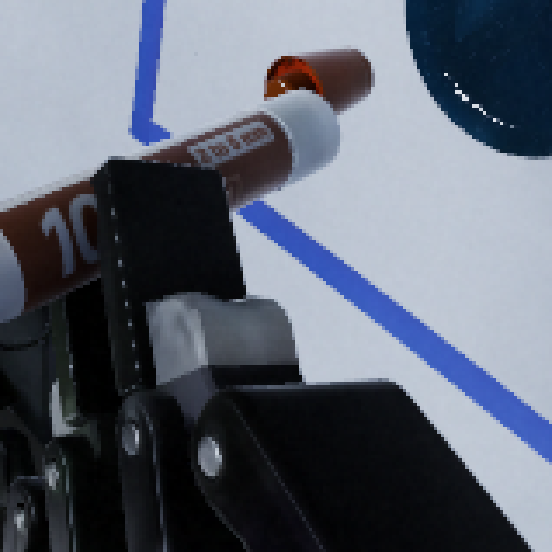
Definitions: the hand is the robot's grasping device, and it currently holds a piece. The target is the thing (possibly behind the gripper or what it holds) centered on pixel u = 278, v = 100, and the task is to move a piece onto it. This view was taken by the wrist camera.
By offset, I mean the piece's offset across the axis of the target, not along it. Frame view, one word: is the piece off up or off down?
down
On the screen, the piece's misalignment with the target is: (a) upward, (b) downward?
(b) downward
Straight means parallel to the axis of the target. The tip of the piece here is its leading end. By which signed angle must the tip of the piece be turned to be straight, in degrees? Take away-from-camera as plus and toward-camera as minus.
-5°
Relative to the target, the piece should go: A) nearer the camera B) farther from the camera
B
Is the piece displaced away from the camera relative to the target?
No
